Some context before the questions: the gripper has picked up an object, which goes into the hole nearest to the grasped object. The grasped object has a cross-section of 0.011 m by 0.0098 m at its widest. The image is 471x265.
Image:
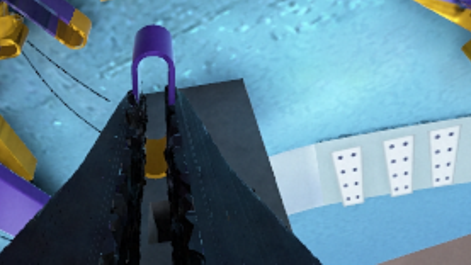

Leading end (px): (155, 160)
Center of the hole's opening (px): (165, 220)
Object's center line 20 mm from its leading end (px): (154, 103)
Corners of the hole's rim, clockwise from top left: (148, 202), (181, 198), (184, 239), (148, 244)
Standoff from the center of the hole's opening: 31.0 mm
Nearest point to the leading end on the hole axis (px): (145, 152)
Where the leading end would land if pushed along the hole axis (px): (175, 229)
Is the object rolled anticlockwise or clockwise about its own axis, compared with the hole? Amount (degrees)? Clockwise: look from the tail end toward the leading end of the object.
0°
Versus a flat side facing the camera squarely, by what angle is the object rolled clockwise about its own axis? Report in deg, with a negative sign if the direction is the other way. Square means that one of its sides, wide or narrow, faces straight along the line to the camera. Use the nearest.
1
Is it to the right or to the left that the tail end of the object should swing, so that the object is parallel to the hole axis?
Left
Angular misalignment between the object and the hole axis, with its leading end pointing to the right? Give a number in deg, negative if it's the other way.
-10
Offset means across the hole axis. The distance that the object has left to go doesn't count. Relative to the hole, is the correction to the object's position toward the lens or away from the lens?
Away from the lens
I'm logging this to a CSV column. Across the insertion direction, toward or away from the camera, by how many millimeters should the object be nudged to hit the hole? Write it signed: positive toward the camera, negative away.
-3.7
